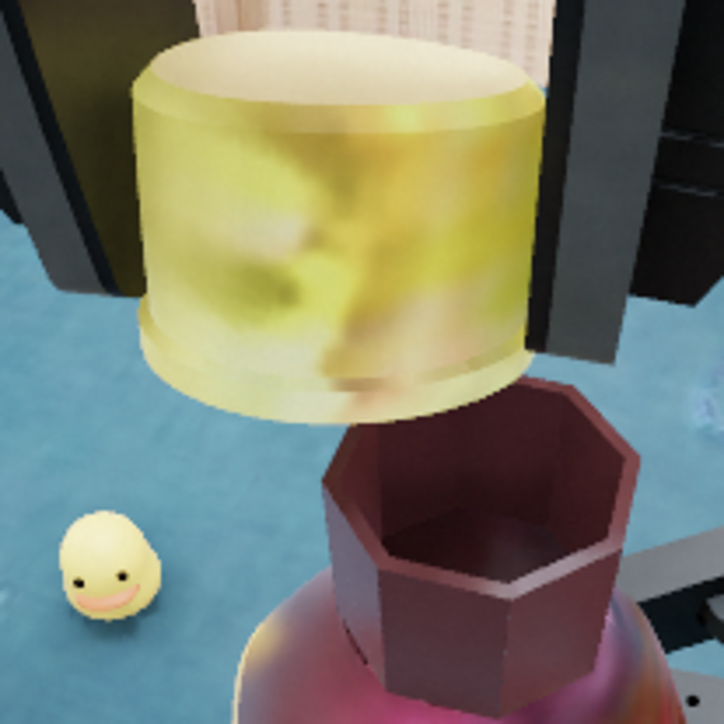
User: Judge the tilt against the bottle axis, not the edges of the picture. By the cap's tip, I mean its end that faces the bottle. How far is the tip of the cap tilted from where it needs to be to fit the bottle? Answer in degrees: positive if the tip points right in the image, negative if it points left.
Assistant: -3.0°
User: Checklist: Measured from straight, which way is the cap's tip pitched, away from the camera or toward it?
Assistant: The tip is pitched 11.9° toward the camera.
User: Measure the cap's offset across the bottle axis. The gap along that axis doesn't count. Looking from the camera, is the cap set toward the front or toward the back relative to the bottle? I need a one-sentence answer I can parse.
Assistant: It is set toward the back.
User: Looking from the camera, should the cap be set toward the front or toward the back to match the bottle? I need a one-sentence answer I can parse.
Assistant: It should be set toward the front.
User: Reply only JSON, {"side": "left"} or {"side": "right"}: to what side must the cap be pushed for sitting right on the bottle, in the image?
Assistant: {"side": "right"}
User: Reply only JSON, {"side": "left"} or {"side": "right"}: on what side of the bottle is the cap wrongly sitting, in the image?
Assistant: {"side": "left"}
